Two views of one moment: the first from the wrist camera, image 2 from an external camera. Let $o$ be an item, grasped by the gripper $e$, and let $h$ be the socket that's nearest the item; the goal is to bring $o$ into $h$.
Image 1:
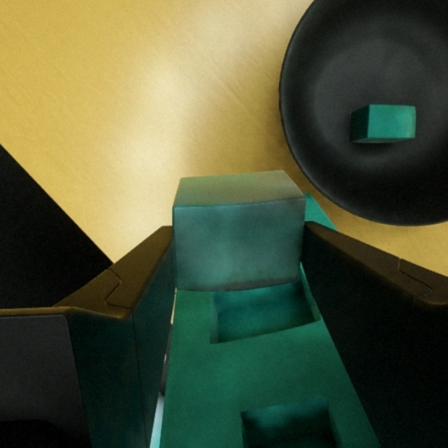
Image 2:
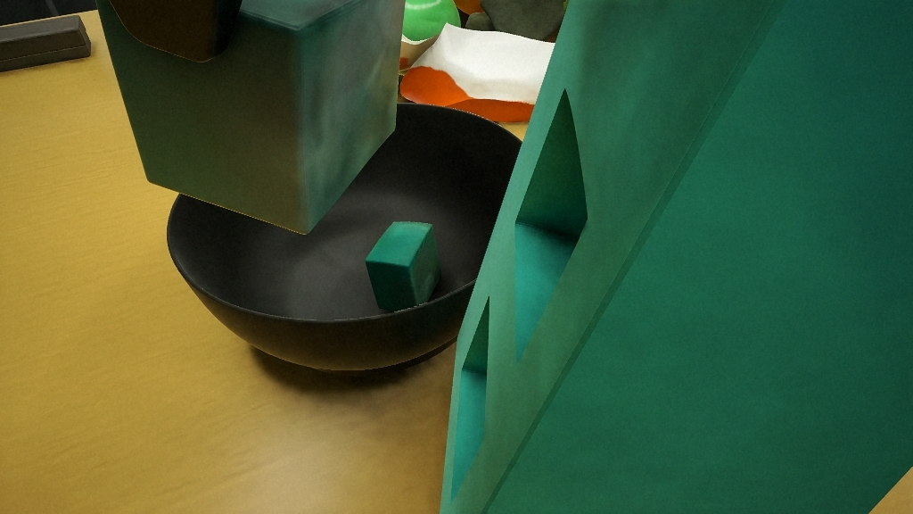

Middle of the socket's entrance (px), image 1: (259, 301)
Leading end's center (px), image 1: (234, 265)
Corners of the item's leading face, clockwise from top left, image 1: (181, 245), (278, 241), (301, 289), (177, 295)
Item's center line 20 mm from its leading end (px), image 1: (233, 213)
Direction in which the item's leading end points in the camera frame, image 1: [0.04, 0.95, 0.31]
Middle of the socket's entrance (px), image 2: (541, 221)
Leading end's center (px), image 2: (368, 95)
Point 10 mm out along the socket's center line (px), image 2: (492, 210)
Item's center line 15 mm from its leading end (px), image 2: (281, 69)
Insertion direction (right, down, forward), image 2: [0.98, 0.20, 0.08]
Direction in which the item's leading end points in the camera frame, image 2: [0.95, 0.30, -0.10]
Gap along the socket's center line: 35 mm
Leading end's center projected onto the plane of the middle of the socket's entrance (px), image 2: (582, 144)
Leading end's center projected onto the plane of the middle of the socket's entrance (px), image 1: (252, 340)
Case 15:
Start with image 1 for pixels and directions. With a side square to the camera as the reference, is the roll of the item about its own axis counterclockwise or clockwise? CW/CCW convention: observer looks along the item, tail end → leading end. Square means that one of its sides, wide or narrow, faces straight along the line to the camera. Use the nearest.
Counterclockwise
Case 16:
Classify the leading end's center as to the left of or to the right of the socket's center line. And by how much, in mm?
6 mm left
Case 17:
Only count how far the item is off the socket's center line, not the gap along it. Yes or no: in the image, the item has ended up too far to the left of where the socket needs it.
Yes
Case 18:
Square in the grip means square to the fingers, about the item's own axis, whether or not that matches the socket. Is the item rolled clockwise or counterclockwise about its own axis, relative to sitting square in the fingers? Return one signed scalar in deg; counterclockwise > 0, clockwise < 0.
-1
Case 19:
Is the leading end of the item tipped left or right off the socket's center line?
Left
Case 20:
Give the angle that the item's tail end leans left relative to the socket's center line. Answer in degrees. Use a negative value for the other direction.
-12
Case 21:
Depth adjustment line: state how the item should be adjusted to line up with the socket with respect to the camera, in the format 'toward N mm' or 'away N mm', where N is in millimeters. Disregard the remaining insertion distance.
away 21 mm
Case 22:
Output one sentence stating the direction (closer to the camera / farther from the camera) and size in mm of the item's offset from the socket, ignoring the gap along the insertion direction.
The item is 21 mm closer to the camera.
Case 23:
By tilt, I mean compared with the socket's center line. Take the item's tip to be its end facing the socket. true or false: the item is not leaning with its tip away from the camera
true
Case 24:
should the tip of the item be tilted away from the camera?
yes
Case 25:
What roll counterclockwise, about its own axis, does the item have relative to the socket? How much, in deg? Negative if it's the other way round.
1
